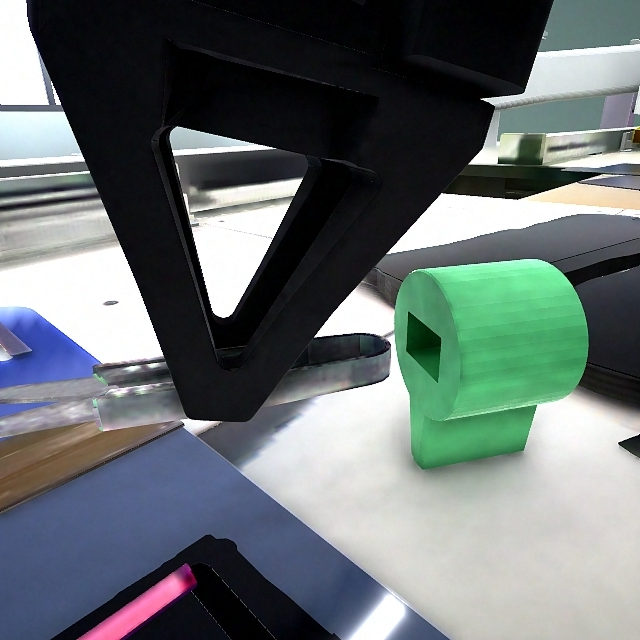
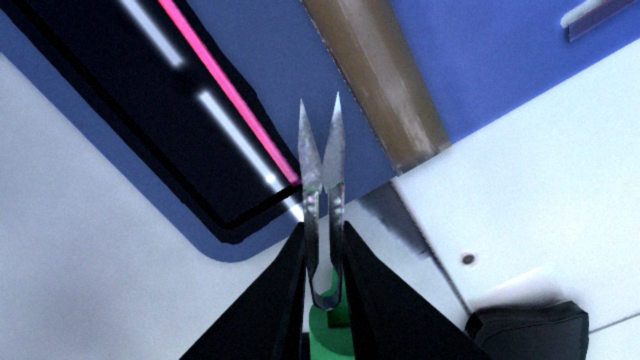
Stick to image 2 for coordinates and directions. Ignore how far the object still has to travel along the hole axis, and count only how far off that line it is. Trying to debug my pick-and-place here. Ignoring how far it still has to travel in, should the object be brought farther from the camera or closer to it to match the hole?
Farther
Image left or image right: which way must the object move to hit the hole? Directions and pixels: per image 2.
Image right
